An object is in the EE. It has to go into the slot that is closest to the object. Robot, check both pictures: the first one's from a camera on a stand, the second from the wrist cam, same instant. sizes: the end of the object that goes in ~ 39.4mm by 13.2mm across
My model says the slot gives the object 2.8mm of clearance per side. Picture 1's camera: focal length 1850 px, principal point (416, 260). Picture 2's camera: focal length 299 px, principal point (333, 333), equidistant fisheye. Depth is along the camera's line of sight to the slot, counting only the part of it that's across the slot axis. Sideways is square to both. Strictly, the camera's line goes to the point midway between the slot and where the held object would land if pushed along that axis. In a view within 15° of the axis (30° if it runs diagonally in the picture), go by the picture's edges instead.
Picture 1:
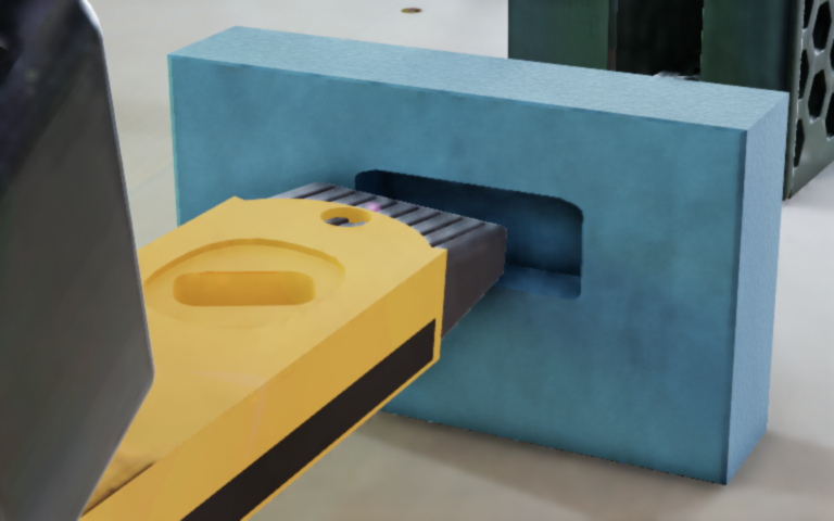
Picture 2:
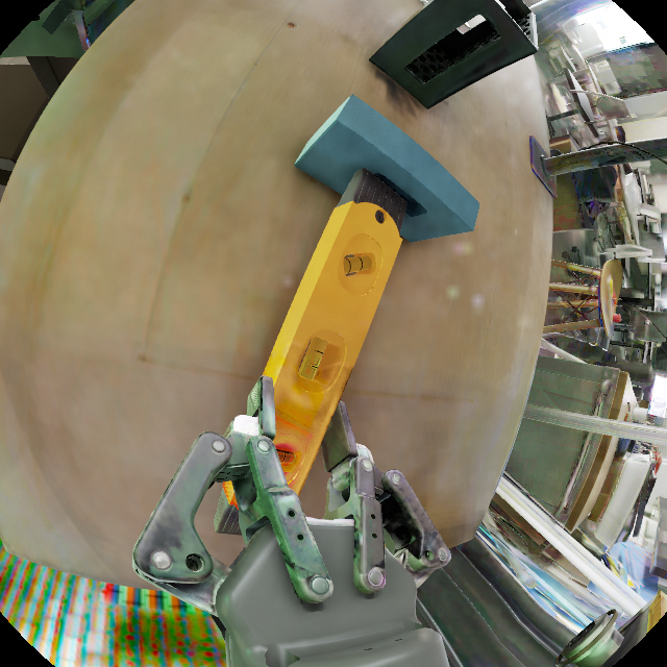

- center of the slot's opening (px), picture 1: (465, 232)
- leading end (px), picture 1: (410, 225)
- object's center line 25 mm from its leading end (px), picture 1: (343, 271)
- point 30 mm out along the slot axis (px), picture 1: (388, 289)
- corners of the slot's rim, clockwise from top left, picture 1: (354, 166), (583, 201), (580, 301), (356, 261)
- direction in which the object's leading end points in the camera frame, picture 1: [0.45, -0.33, 0.83]
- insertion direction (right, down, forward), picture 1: [0.45, -0.33, 0.83]
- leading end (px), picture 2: (383, 186)
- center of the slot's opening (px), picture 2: (396, 196)
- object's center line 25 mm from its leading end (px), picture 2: (370, 217)
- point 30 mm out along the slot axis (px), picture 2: (381, 233)
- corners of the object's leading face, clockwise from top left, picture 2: (355, 170), (364, 166), (408, 202), (398, 205)
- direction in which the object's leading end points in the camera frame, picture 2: [0.37, -0.92, 0.08]
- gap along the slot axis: 0 mm
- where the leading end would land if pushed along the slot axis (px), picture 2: (383, 186)
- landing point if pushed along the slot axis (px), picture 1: (410, 225)
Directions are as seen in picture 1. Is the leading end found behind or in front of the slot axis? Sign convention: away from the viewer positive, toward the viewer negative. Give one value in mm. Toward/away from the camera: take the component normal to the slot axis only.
9
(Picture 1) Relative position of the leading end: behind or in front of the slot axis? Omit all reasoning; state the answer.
behind
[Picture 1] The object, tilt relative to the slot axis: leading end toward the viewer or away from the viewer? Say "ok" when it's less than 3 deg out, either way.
ok
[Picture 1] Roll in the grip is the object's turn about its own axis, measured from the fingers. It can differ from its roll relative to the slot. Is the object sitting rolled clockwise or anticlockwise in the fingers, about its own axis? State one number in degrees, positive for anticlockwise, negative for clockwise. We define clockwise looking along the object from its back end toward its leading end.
-5
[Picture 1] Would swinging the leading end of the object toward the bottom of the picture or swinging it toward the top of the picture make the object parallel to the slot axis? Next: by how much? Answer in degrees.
0 deg
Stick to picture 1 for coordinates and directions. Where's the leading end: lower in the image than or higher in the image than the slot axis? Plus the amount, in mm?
higher, 7 mm
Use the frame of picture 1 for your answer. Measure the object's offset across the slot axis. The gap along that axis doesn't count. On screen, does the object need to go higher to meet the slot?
No
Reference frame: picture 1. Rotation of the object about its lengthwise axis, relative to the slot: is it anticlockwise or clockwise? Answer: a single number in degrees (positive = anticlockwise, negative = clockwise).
-4
